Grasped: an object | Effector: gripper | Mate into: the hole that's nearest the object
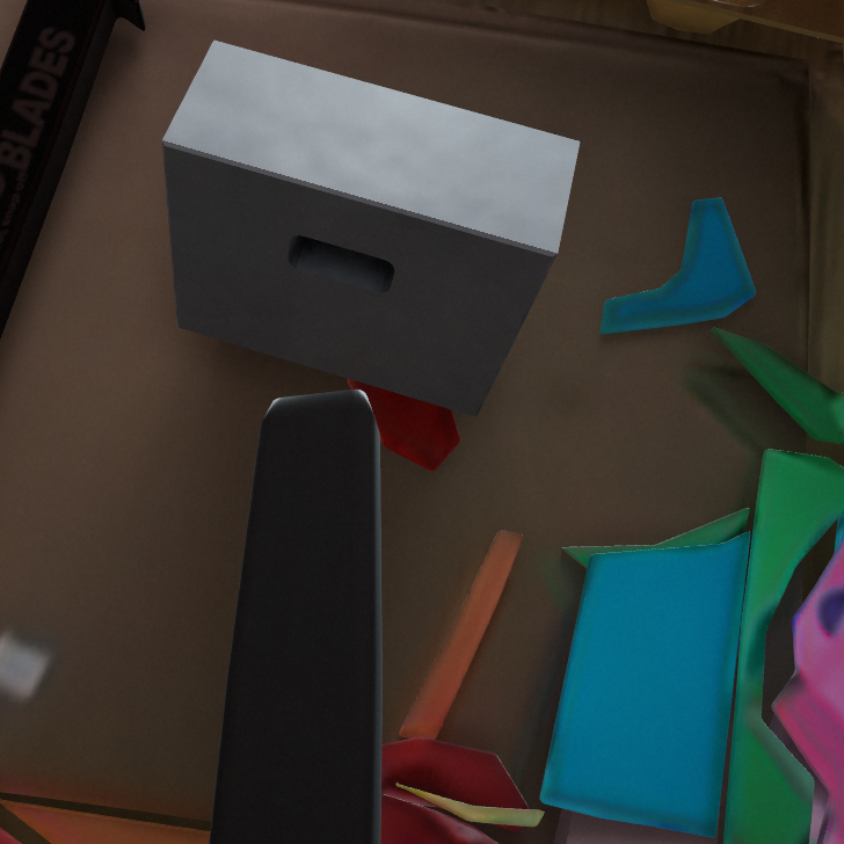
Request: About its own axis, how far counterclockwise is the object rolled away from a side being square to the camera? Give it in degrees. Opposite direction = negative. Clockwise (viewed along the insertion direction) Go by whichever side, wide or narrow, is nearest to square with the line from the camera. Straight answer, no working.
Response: 15
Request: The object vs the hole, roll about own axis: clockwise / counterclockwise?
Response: counterclockwise
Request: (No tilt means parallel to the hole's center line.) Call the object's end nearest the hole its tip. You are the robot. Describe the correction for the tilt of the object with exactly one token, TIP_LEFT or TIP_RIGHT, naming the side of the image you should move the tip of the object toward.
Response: TIP_RIGHT
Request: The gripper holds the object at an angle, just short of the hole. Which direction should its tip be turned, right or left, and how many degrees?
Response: Right, 11 degrees
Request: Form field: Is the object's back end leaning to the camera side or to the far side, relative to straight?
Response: The back end leans 15° to the camera side.
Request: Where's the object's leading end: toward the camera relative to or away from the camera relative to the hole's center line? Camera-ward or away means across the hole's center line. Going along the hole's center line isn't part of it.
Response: toward
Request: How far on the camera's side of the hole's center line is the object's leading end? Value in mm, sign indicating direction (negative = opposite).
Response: 11.7
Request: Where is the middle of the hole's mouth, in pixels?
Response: (340, 264)
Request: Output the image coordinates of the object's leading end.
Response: (321, 408)
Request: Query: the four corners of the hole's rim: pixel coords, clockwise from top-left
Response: (290, 232), (396, 263), (388, 295), (287, 266)
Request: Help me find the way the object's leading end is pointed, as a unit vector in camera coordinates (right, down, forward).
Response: [0.04, -0.68, 0.73]
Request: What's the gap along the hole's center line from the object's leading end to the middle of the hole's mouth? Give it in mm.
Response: 30.3 mm
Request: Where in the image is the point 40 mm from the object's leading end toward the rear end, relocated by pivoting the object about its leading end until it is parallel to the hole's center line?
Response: (218, 723)
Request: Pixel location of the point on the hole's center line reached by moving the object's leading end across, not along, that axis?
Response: (281, 433)
